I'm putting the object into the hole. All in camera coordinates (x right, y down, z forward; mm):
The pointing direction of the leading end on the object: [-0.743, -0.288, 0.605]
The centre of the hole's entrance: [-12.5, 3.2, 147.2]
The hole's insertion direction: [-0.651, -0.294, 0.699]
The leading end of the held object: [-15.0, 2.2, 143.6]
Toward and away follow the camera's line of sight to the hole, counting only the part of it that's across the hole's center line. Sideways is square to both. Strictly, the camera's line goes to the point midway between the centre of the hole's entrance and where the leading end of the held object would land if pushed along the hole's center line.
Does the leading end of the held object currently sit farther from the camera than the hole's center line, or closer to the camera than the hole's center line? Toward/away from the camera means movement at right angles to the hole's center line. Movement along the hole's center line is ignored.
closer
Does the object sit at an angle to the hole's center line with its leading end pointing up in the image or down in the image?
down
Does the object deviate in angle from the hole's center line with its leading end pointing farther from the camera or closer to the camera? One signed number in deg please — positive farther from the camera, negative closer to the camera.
-7
